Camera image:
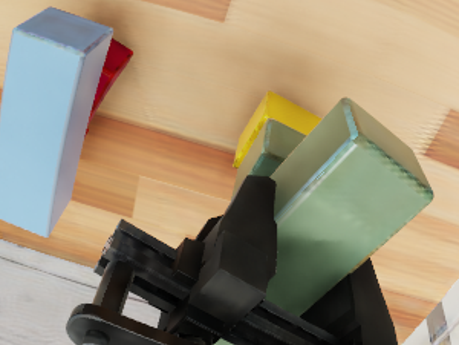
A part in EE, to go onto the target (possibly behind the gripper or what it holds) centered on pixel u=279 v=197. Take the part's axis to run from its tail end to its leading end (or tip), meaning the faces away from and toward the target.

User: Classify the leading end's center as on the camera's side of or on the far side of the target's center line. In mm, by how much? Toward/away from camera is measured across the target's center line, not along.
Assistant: Camera's side, 5.8 mm
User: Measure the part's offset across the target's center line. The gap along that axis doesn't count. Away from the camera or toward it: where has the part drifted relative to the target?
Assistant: Toward it
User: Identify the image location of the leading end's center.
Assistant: (290, 215)
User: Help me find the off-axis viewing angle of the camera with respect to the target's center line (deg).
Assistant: 36.0 deg
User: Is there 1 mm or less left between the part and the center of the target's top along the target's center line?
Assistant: No
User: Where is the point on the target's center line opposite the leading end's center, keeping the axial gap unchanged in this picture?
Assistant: (276, 228)
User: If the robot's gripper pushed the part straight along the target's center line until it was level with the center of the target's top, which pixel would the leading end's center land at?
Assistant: (291, 185)
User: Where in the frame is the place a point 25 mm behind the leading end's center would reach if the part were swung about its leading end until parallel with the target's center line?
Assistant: (287, 268)
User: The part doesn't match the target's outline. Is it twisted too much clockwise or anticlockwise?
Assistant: clockwise
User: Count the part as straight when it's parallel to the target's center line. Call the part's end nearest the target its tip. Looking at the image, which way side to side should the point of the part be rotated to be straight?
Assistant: Right
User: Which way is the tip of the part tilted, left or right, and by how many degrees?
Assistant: Left, 3.2 degrees
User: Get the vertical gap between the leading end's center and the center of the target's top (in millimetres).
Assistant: 17.9 mm
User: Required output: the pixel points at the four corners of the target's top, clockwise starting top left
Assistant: (258, 151), (333, 182), (297, 238), (228, 212)
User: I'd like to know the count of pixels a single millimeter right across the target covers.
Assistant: 2.7
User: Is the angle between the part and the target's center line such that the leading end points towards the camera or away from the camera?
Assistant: Away
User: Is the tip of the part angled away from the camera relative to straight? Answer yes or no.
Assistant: yes
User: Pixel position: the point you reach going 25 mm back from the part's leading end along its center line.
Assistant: (292, 264)
